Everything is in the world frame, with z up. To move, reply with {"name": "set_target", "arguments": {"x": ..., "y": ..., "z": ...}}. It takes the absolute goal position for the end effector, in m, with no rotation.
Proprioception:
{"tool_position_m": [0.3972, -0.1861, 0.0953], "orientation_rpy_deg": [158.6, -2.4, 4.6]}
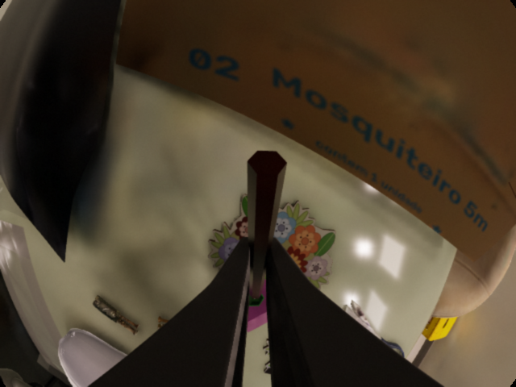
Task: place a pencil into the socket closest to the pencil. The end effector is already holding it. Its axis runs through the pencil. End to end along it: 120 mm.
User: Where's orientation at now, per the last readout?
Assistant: [158.6, -2.4, 4.6]

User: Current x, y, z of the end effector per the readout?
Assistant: [0.3972, -0.1861, 0.0953]
